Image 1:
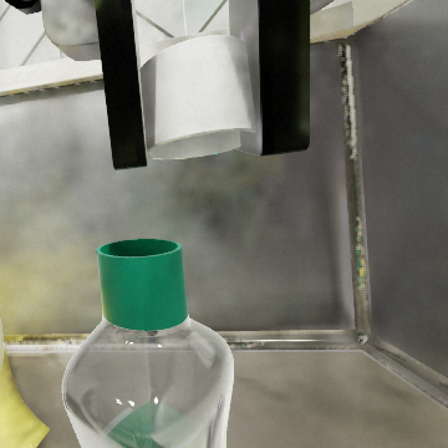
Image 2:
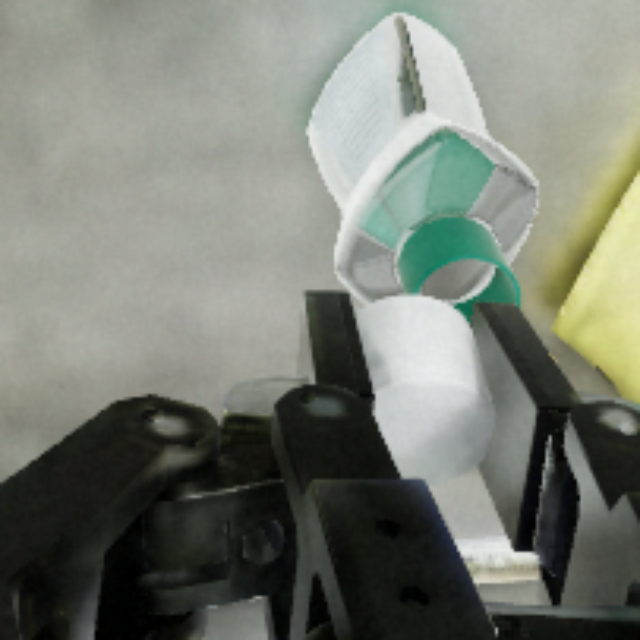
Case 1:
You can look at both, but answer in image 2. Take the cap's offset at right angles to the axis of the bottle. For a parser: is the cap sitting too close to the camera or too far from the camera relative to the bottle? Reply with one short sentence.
It is too close to the camera.
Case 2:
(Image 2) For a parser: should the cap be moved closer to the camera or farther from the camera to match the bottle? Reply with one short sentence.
It should be moved farther from the camera.
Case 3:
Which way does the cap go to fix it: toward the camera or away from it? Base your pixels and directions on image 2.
Away from the camera, 9 mm.
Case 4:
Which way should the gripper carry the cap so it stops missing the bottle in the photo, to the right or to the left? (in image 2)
It should carry it to the right.
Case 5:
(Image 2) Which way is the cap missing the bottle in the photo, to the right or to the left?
It's missing it to the left.
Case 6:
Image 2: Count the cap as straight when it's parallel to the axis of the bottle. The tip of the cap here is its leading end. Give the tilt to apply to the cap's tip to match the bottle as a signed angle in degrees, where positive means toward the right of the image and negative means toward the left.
-3°
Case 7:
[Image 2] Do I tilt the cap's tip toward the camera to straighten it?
No.
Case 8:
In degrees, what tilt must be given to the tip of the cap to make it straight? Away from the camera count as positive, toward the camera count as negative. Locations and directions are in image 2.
+9°
